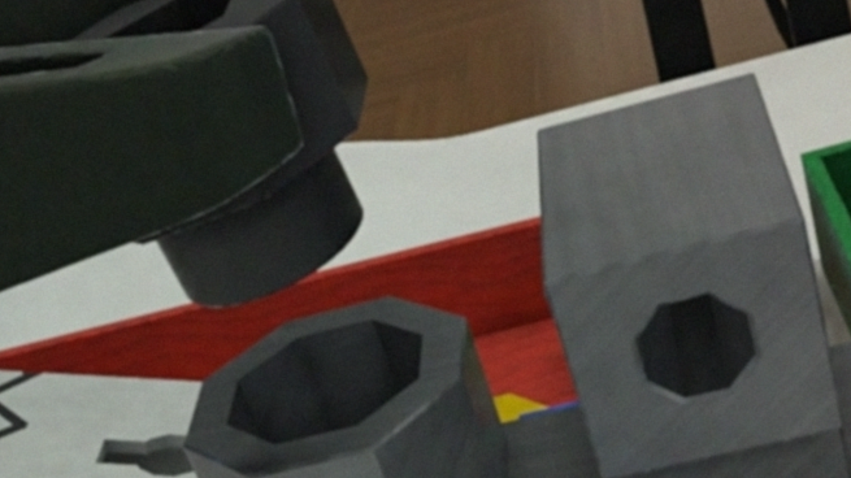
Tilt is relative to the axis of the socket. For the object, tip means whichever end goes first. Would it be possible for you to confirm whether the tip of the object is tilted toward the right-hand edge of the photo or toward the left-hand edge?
It is tilted toward the right-hand edge.

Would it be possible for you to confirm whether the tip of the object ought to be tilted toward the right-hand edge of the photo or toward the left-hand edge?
It ought to be tilted toward the left-hand edge.

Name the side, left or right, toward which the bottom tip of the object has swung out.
right

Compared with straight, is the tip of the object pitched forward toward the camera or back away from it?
The tip is pitched forward toward the camera.
